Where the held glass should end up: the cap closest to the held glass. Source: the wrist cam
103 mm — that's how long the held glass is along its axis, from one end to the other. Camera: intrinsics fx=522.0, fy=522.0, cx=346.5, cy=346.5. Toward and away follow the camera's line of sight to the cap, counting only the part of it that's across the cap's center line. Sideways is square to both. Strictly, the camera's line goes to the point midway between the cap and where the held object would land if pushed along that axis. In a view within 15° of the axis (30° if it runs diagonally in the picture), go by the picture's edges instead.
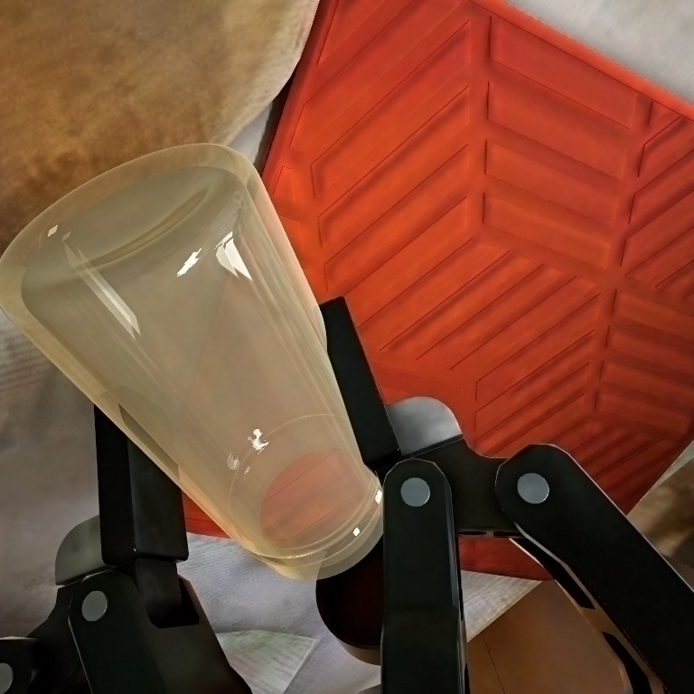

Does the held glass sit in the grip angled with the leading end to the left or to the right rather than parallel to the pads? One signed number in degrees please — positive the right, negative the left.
0
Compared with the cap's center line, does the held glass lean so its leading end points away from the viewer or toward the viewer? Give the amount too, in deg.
10° away
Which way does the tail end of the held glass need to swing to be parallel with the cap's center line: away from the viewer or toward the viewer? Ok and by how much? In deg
10° away
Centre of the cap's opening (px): (381,574)
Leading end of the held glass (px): (320,504)
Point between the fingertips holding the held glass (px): (233,354)
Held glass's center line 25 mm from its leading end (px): (289,459)
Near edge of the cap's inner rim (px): (415,633)
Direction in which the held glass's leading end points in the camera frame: [0.29, 0.68, 0.67]
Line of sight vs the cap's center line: 35°
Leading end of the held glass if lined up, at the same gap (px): (337,492)
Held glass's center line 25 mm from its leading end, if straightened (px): (287,447)
